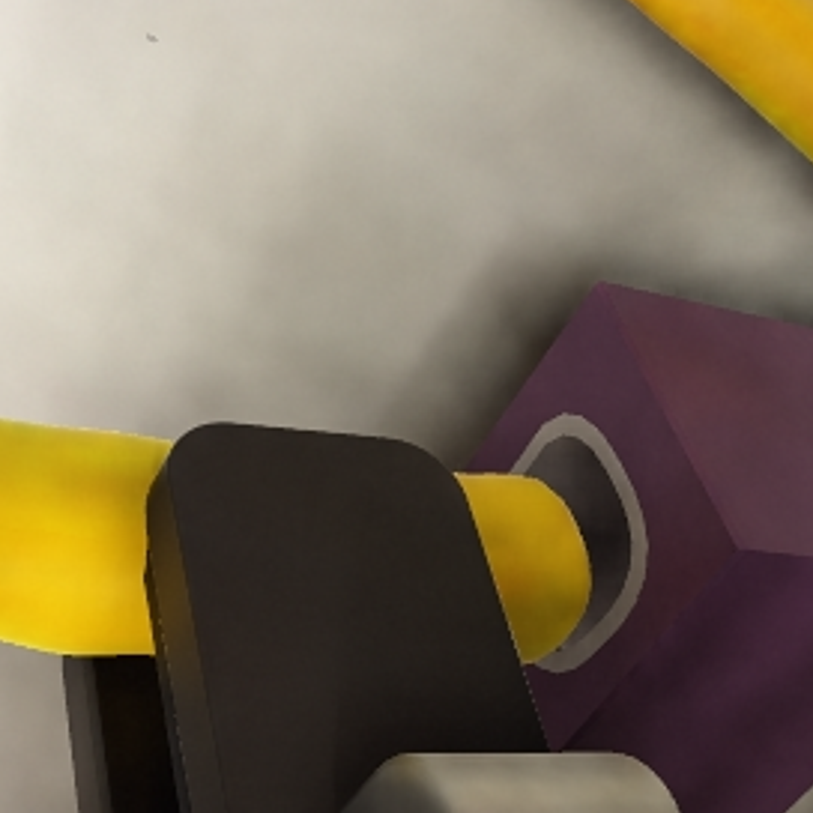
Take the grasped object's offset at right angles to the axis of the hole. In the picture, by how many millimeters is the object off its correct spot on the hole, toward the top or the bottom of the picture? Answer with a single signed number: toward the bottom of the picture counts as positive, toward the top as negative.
+2.5 mm

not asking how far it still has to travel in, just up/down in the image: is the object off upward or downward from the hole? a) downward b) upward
a

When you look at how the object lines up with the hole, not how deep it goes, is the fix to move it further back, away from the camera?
Yes

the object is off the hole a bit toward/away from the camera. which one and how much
toward, 7.4 mm
